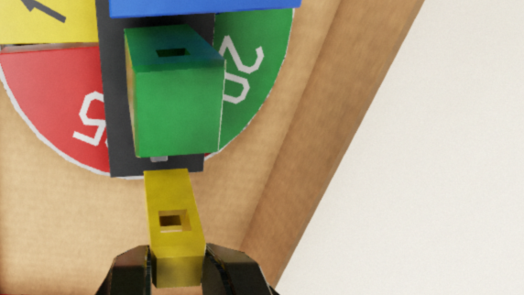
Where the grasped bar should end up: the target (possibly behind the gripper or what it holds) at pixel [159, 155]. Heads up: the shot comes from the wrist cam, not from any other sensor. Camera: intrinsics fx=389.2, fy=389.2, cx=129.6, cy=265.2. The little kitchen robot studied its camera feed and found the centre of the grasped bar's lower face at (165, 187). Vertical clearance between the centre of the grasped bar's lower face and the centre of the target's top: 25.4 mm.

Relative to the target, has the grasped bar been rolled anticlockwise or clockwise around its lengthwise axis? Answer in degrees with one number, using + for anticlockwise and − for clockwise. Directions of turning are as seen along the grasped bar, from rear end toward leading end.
0.5
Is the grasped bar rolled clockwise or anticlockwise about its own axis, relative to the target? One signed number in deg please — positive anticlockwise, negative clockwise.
0.5
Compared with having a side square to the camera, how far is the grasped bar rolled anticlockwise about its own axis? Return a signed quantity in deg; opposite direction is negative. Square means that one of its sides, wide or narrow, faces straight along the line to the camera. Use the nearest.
-8.4
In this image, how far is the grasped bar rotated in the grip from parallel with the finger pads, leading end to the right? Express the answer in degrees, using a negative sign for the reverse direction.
-2.7
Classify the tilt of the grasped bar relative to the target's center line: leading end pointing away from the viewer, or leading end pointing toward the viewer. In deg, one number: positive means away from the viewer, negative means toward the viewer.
-6.5
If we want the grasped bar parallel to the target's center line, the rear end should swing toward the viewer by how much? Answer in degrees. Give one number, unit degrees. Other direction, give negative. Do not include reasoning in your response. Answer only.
6.5
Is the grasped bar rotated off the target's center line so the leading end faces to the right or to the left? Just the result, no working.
right
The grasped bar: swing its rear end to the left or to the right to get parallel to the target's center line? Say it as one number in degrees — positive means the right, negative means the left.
2.4
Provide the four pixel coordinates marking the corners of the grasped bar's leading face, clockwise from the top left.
(143, 170), (187, 167), (185, 203), (144, 205)
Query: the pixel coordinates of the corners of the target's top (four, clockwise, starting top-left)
(152, 148), (167, 147), (167, 162), (152, 163)
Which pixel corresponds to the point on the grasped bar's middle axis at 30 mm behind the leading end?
(175, 249)
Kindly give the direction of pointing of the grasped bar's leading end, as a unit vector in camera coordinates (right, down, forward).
[-0.03, -0.72, 0.70]
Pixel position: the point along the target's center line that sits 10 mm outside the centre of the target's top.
(162, 166)
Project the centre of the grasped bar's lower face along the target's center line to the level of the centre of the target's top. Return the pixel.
(157, 156)
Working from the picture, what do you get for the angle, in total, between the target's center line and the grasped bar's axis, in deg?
6.9 degrees
